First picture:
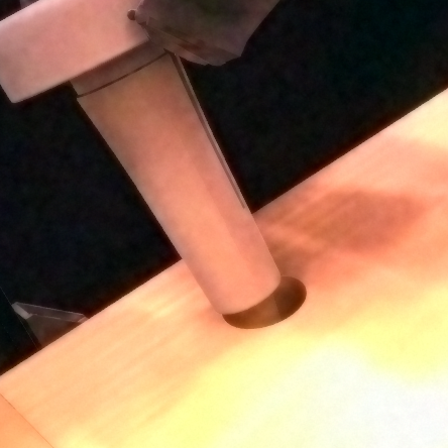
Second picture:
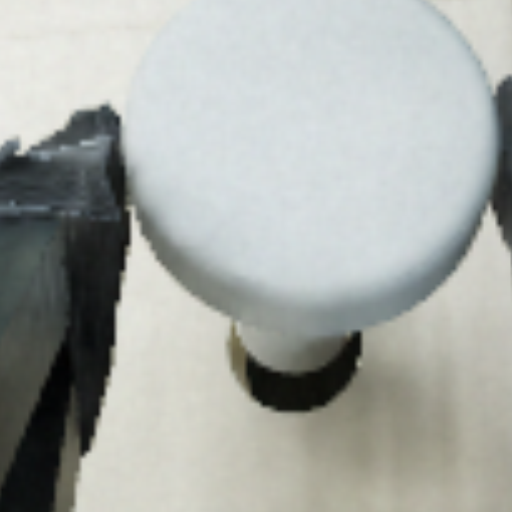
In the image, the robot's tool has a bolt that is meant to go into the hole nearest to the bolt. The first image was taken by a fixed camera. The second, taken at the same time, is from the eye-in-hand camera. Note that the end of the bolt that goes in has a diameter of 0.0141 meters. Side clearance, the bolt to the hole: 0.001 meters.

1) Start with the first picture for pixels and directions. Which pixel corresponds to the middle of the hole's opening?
[264, 300]
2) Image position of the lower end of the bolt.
[248, 292]
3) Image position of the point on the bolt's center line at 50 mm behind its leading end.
[99, 25]
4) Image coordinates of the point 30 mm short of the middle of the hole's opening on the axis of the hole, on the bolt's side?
[214, 154]
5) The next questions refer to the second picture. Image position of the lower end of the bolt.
[293, 318]
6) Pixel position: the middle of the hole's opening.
[294, 344]
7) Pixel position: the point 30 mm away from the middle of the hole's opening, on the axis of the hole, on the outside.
[246, 276]
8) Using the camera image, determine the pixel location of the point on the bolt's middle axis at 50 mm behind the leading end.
[309, 144]
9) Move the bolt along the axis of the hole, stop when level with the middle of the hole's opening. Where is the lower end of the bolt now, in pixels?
[297, 325]
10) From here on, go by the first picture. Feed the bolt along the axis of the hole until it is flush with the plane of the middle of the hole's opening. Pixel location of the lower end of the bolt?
[253, 306]
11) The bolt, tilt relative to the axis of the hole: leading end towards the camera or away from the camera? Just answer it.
Towards
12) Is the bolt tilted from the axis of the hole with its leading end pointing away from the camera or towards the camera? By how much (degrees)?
Towards, 8 deg
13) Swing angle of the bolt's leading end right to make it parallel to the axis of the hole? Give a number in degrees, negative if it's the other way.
-9
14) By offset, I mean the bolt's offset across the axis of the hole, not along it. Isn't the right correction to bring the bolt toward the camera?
No
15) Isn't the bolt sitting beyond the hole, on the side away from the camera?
No
